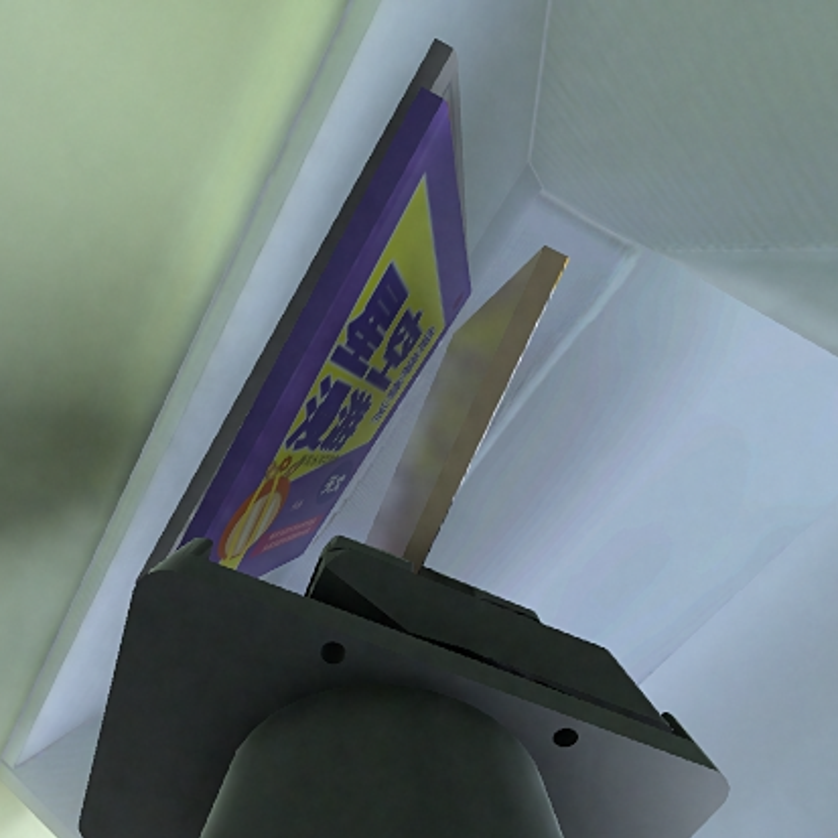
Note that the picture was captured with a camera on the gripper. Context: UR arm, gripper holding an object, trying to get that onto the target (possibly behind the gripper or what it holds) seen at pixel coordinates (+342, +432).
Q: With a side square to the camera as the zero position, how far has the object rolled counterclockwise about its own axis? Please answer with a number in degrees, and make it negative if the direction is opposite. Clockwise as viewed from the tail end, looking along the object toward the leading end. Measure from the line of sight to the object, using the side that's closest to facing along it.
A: +16

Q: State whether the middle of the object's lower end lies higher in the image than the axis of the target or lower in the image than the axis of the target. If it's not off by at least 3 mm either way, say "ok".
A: Lower

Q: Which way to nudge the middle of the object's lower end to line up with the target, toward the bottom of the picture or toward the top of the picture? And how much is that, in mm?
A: Up, 24.9 mm

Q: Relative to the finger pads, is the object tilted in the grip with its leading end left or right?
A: Left

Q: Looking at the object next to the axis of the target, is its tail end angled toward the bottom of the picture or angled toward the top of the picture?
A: Up

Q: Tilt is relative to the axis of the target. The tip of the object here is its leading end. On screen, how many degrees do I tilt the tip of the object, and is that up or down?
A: 14°, up

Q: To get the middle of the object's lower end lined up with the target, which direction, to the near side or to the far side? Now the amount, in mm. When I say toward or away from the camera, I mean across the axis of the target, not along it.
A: Hard to tell from this view: probably between 2.0 mm to the near side and 12.0 mm to the far side. I'd look again from closer, or from another side.

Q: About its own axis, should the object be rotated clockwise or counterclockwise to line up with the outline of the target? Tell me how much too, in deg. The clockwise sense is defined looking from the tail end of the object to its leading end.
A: 0°

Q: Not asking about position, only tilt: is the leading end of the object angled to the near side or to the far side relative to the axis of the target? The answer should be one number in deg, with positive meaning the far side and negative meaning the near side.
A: -14

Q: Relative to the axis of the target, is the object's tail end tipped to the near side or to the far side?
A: Far side
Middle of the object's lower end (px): (386, 524)
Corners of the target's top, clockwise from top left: (448, 100), (472, 292), (303, 555), (155, 633)
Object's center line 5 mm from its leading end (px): (395, 528)
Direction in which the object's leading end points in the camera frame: [-0.93, -0.37, -0.08]
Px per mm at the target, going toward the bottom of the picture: 1.9
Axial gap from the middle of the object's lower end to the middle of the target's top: 47.3 mm
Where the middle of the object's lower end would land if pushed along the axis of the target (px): (312, 470)
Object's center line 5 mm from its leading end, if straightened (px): (394, 530)
